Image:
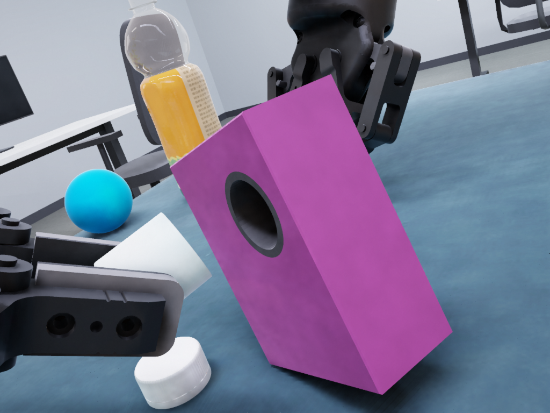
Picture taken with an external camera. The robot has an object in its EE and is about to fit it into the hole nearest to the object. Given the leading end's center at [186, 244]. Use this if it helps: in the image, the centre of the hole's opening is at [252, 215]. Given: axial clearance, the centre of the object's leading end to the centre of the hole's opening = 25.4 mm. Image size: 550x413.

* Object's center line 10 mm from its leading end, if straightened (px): [158, 259]
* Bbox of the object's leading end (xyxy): [161, 212, 212, 275]
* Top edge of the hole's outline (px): [234, 181]
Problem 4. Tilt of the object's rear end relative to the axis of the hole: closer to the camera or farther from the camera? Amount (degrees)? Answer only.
Farther, 15°
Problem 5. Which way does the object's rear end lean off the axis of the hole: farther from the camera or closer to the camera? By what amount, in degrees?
Farther, 15°
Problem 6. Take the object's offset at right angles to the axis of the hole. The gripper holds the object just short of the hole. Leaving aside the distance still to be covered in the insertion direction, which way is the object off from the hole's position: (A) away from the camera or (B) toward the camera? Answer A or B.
B
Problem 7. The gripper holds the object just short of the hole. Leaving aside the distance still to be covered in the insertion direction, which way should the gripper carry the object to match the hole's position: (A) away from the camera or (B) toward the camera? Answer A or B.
A
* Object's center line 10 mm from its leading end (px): [160, 264]
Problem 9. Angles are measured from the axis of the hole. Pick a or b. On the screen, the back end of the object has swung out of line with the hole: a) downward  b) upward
a
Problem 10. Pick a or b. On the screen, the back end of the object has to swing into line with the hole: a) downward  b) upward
b
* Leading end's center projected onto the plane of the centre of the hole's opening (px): [252, 208]
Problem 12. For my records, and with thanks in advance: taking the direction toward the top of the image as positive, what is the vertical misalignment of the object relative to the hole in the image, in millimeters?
+2.0 mm
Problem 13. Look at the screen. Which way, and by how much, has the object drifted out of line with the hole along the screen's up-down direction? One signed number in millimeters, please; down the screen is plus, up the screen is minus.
-2.0 mm
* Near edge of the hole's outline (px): [268, 206]
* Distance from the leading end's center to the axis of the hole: 2.8 mm
